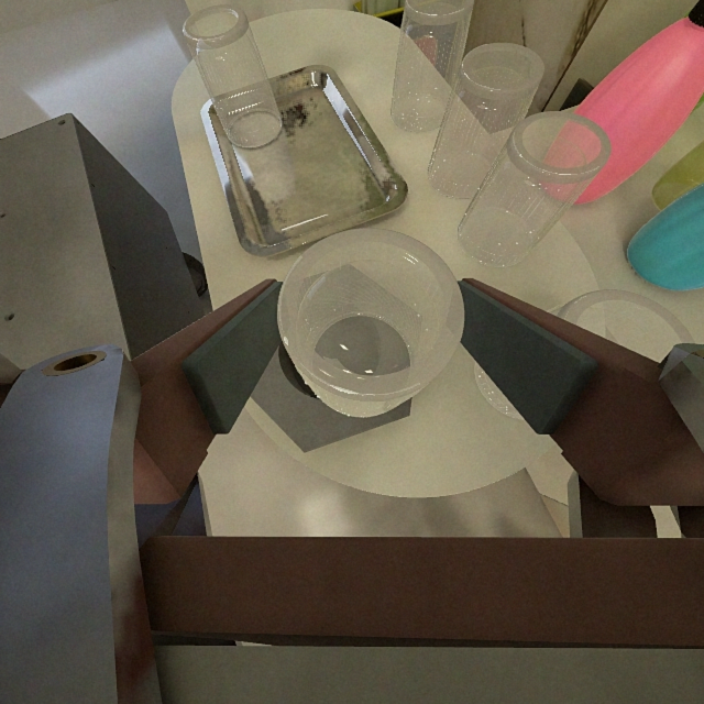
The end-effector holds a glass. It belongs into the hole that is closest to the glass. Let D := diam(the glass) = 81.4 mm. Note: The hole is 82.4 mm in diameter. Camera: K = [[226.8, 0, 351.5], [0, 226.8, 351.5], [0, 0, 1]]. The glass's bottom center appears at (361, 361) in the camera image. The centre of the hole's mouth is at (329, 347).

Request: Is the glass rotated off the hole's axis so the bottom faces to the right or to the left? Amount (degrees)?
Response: Left, 3°

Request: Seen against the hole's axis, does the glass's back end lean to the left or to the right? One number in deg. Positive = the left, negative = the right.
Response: -3

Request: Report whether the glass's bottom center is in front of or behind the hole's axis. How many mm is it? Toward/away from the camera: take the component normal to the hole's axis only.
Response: In front, 20.6 mm

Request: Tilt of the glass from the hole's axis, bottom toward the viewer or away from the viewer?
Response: Away
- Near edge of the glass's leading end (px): (379, 414)
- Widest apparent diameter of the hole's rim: 103 px
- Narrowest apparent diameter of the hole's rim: 97 px
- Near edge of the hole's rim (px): (345, 396)
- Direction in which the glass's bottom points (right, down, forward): [0.00, 0.27, 0.96]
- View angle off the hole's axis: 20°
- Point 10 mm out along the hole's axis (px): (327, 343)

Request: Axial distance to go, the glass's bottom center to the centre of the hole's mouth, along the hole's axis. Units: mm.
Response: Hard to tell at this size: probably 0 to 18 mm. A closer look would help.
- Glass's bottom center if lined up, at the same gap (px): (328, 345)
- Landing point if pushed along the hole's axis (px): (361, 363)
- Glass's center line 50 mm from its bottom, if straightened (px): (359, 339)
